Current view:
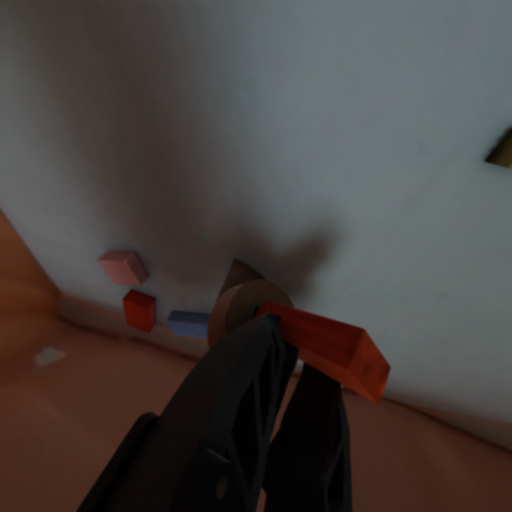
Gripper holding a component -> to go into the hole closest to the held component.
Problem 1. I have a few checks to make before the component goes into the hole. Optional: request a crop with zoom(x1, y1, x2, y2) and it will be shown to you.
zoom(210, 230, 400, 420)
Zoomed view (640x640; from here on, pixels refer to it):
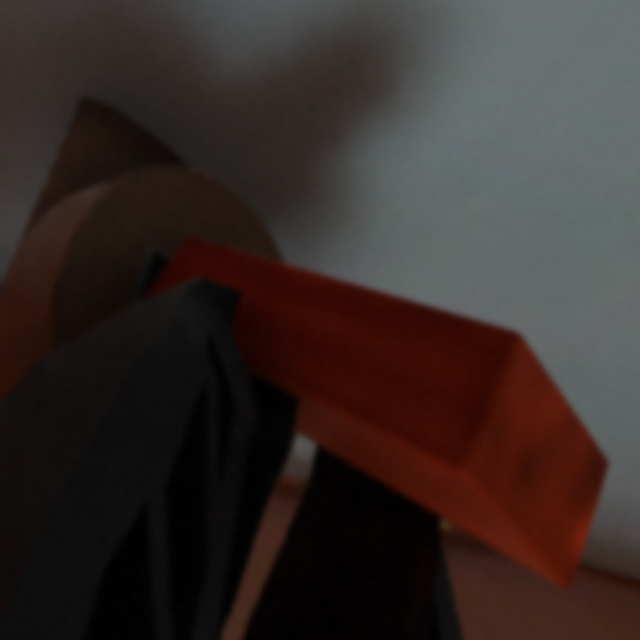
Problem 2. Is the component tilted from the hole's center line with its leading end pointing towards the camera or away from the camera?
Away
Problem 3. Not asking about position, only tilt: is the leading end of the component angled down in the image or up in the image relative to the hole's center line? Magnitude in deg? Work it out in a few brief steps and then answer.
Leading end at (206, 315)
50 mm back along its center line: (470, 432)
If it were straight, that would be at (484, 281)
The difference has a component of 147.6 px down in the image
At about 9.1 px/mm, that's 147.6 / 9.1 = 16.2 mm
Its back end leans asin(16.2 / 50) = 19° that way, so its leading end points up in the image
=> Up, 19 degrees
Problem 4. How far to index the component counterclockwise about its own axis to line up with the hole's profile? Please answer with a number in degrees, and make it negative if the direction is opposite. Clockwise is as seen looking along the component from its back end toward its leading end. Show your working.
Across its leading end, its midline runs from (182, 352) to (229, 280)
Matched to the hole, that would run from (186, 355) to (226, 277)
So it's rolled about 8° clockwise
=> 8
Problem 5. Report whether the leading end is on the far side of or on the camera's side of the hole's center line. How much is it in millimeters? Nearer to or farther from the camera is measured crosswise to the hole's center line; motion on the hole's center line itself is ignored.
Camera's side, 1.1 mm
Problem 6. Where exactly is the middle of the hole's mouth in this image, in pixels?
(199, 333)
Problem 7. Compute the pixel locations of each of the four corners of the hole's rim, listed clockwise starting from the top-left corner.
(154, 250), (260, 326), (243, 415), (125, 341)
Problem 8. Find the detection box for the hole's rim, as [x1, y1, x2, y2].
[125, 250, 260, 415]
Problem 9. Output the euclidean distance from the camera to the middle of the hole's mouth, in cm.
12.8 cm
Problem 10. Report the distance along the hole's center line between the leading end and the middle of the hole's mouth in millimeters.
3.6 mm
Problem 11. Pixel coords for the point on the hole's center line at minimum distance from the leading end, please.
(213, 331)
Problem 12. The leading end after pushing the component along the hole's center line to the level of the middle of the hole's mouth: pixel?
(192, 317)
